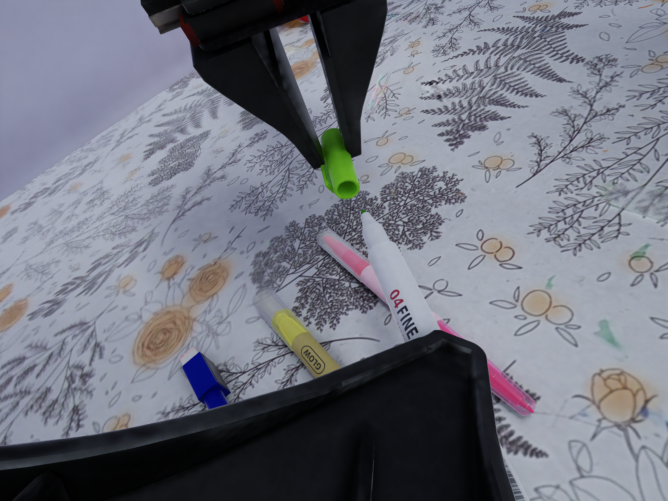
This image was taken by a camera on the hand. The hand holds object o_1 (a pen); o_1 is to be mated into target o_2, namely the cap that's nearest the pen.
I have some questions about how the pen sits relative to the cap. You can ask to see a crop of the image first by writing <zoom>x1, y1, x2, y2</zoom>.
<zoom>270, 100, 450, 280</zoom>
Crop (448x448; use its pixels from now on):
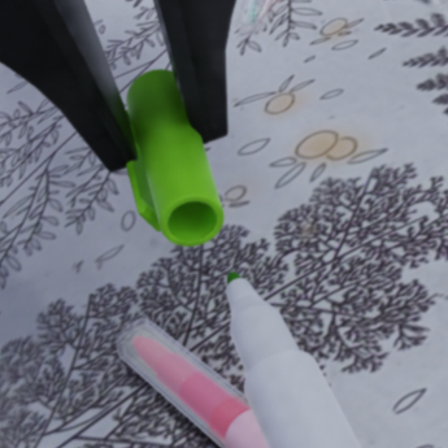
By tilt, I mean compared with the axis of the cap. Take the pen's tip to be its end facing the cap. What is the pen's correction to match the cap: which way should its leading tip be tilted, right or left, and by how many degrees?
Right, 6 degrees
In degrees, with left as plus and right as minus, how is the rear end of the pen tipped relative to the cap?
-6°
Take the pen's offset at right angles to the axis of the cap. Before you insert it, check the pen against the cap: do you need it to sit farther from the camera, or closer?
Farther
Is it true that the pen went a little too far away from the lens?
No
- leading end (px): [230, 272]
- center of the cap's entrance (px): [192, 221]
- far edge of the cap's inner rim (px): [197, 240]
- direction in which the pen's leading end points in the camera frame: [-0.23, -0.66, 0.72]
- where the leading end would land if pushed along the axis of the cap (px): [200, 172]
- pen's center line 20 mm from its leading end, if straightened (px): [259, 367]
